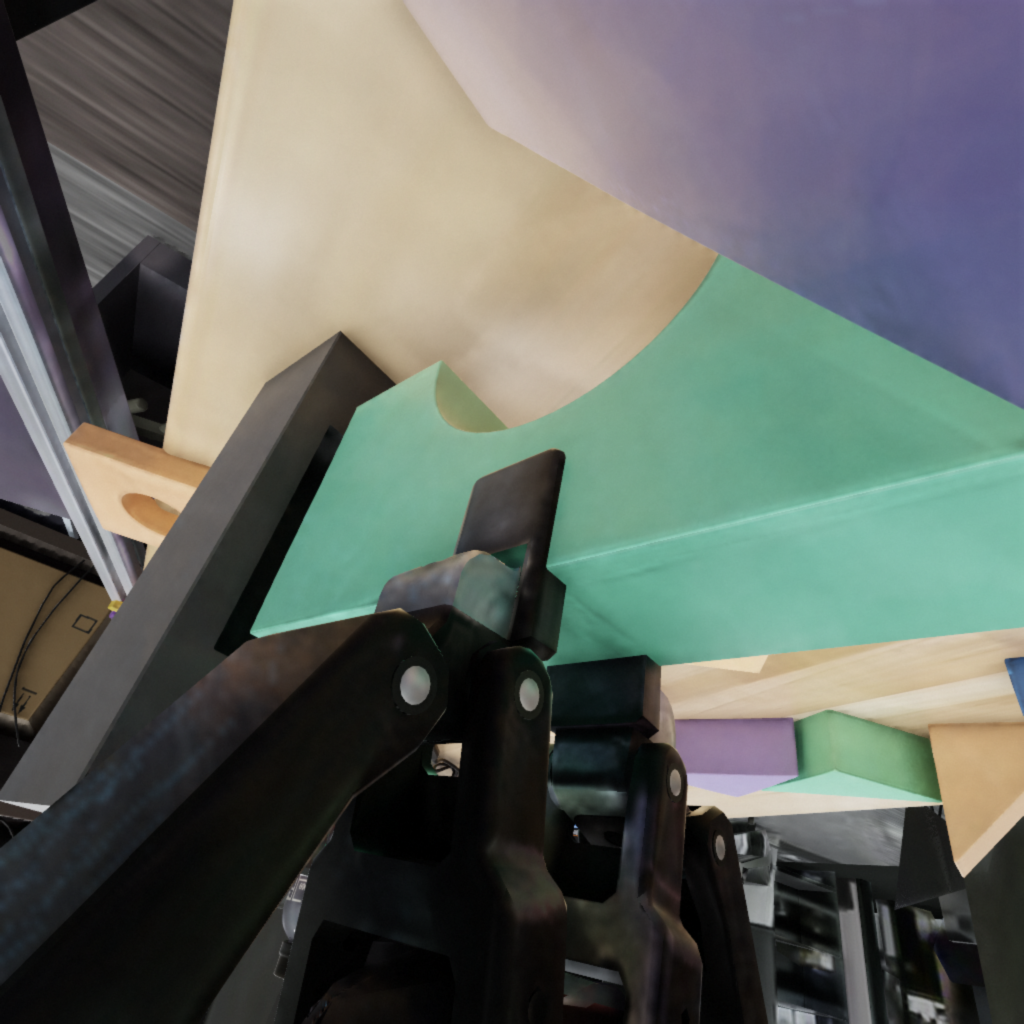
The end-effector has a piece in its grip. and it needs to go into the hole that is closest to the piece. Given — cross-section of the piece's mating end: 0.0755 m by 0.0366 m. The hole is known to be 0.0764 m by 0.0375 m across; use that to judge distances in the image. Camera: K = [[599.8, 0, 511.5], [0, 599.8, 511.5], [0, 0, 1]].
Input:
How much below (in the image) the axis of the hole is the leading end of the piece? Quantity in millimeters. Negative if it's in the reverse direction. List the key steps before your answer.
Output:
Leading end at (360, 540), hole at (331, 556)
Gap along the axis ≈ 12.1 mm
Pushed straight in, it lands at (334, 549)
Its miss has a component of 6.0 px toward the top of the picture
Scale that way ≈ 3.4 px/mm
Offset = 6.0 / 3.4 = 1.8 mm
Final answer: -1.8
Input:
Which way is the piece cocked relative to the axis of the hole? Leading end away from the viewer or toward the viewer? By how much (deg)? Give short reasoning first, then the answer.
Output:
Leading end at (360, 540)
50 mm back along its center line: (493, 495)
If it were straight, that would be at (493, 493)
The difference has a component of 0.4 px toward the viewer
At about 2.53 px/mm, that's 0.4 / 2.53 = 0.2 mm
Its back end leans asin(0.2 / 50) = 0° that way
Final answer: 0 degrees
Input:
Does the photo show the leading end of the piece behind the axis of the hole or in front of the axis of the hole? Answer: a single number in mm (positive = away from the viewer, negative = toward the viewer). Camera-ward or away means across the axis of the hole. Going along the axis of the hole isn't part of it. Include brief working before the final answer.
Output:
Leading end at (360, 540), hole at (331, 556)
Gap along the axis ≈ 12.1 mm
Pushed straight in, it lands at (334, 549)
Its miss has a component of 5.3 px away from the viewer
Scale that way ≈ 2.81 px/mm
Offset = 5.3 / 2.81 = 1.9 mm
Final answer: 1.9
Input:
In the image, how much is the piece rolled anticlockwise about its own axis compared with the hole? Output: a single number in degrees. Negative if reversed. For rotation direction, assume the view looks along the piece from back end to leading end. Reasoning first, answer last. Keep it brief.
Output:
Across its leading end, its midline runs from (309, 504) to (405, 572)
Matched to the hole, that would run from (309, 503) to (405, 573)
So it's rolled about 1° anticlockwise
Final answer: 1
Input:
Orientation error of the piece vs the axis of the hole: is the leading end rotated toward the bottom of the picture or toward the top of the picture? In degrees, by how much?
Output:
0 degrees
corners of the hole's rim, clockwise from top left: (330, 424), (413, 493), (333, 708), (212, 648)
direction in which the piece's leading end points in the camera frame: [-0.78, 0.24, 0.58]
